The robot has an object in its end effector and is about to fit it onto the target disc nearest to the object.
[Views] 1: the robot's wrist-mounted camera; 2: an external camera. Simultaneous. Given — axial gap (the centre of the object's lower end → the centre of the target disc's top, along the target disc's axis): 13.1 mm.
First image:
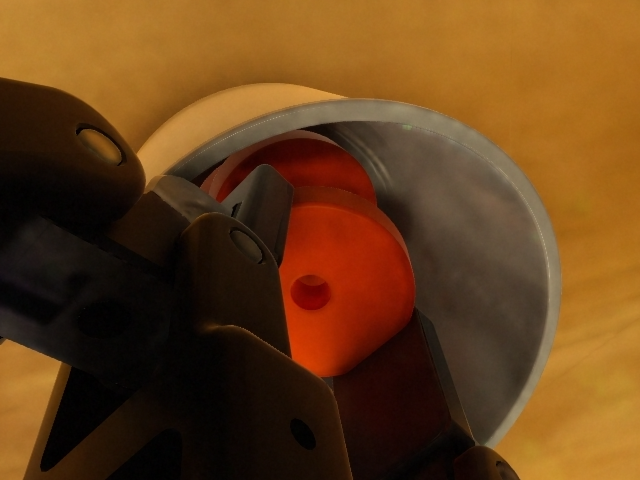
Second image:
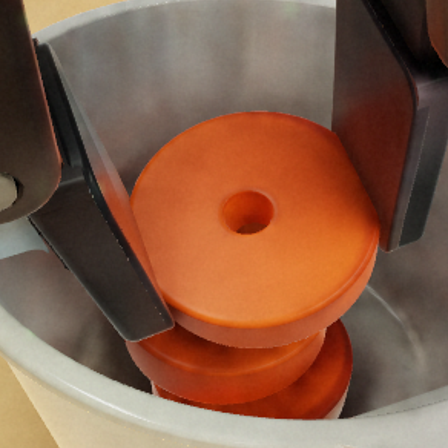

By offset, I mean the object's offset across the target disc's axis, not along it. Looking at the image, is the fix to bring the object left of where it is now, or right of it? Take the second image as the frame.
The fix is to bring it left.
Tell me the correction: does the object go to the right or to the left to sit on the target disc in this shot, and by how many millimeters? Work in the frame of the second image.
To the left, 5.2 millimeters
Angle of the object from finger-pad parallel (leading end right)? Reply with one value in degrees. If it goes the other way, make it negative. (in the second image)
0
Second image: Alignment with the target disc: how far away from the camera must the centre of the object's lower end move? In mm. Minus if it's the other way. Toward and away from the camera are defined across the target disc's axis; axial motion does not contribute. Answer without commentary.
2.0
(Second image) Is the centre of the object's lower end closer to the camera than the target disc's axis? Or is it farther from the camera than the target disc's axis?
Closer
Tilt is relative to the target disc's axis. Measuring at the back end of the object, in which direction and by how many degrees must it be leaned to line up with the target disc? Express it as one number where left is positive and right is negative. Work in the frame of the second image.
-7°
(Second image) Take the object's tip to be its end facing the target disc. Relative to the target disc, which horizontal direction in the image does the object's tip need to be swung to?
Left
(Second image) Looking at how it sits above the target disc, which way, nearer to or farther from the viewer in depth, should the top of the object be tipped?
Away from the viewer
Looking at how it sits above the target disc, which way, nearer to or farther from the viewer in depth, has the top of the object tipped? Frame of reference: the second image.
Toward the viewer
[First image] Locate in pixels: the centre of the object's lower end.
(317, 272)
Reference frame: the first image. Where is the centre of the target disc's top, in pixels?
(298, 223)
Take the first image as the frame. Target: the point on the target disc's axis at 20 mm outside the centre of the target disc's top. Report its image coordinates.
(325, 261)
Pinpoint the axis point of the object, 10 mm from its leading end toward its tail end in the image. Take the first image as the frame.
(316, 297)
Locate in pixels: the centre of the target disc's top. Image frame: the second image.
(227, 284)
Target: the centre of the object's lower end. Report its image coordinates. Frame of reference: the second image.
(261, 240)
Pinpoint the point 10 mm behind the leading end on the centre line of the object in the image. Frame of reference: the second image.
(255, 208)
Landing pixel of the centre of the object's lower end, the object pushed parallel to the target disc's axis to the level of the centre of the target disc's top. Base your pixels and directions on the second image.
(258, 293)
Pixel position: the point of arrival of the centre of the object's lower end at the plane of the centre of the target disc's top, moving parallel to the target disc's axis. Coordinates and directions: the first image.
(300, 246)
